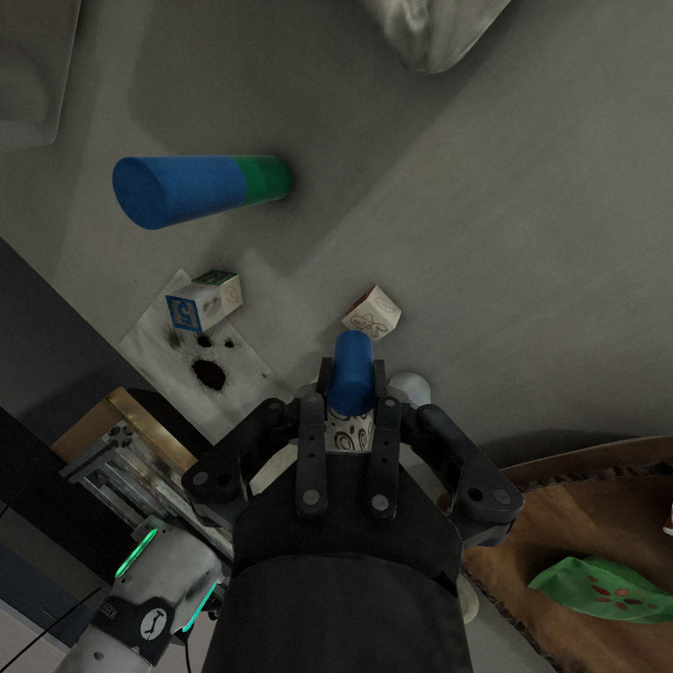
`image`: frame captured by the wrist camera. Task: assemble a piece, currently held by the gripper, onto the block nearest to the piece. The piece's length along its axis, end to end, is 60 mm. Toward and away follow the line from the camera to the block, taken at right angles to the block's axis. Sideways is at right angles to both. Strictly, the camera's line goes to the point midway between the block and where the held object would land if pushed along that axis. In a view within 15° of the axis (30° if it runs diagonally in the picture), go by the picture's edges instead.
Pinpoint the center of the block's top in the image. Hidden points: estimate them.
(366, 324)

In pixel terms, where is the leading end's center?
(353, 346)

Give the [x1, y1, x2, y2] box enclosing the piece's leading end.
[334, 329, 372, 361]

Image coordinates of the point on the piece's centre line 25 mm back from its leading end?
(352, 365)

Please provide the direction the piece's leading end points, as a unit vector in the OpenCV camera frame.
[0.06, -0.51, 0.86]

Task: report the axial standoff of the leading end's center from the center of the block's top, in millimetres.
7.0

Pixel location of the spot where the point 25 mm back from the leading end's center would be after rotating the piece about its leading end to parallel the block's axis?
(342, 364)

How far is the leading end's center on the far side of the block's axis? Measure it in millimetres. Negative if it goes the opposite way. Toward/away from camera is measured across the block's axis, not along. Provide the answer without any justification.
18.6

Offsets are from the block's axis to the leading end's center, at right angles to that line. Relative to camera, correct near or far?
Near

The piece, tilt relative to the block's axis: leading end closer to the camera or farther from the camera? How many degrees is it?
6.8° farther

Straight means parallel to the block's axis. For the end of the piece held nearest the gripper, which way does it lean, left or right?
right
